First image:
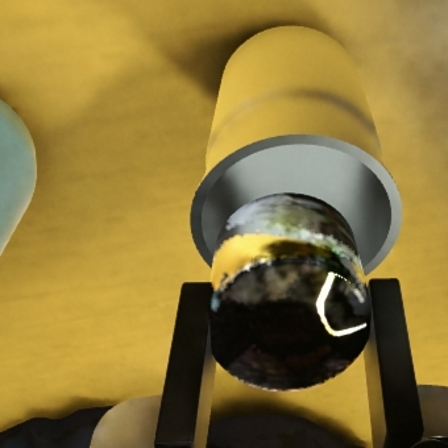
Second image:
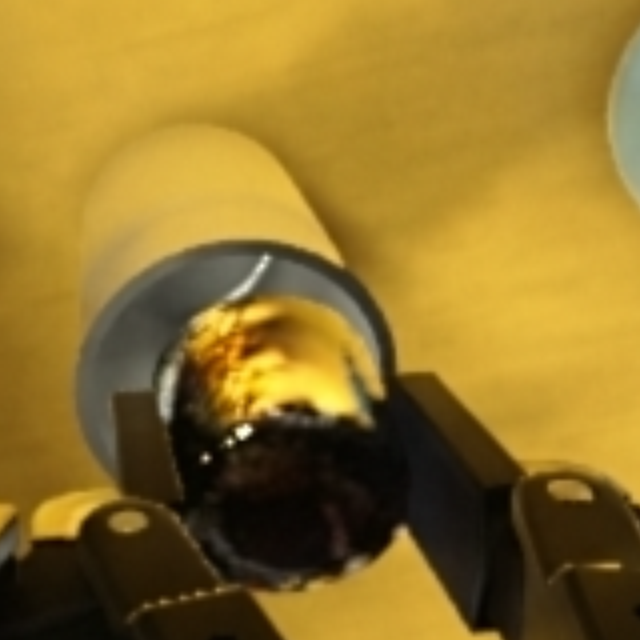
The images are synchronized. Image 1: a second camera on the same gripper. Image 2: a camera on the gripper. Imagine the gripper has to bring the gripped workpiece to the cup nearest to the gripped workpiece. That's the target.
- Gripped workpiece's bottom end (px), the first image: x=286, y=253
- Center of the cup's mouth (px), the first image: x=298, y=221
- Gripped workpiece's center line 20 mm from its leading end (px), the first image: x=289, y=302
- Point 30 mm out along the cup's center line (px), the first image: x=302, y=305
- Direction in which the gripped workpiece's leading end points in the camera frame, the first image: [-0.13, -0.39, 0.91]
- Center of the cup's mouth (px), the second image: x=235, y=386
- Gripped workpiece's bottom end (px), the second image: x=260, y=384
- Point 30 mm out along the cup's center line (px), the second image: x=262, y=482
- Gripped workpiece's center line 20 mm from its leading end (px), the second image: x=278, y=463
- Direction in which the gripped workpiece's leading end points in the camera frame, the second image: [-0.01, -0.53, 0.85]
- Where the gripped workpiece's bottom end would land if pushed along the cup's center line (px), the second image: x=253, y=363
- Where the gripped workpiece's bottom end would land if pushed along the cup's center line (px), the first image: x=285, y=234

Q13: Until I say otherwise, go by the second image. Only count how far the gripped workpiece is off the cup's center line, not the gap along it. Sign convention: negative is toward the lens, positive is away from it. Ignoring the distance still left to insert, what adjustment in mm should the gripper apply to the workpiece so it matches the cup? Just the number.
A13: 3

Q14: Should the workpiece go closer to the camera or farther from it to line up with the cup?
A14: Farther

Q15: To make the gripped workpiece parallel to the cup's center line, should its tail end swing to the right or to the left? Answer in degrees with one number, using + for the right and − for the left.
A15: 3

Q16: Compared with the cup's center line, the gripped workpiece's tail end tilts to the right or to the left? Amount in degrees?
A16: Left, 3 deg

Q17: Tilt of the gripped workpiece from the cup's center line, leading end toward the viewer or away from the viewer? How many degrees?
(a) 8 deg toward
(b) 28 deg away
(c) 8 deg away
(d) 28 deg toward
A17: a

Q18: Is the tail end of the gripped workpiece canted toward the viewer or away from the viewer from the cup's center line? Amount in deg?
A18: Away, 8 deg

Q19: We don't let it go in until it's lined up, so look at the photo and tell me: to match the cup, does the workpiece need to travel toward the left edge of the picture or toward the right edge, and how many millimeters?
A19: Toward the left edge, 4 mm

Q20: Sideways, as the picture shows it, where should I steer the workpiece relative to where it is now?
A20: Further left

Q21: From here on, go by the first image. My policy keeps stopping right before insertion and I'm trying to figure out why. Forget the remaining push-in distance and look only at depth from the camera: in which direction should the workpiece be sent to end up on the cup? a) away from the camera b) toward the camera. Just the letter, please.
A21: b

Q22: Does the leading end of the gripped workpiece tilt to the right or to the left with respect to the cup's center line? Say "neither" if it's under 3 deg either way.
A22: neither
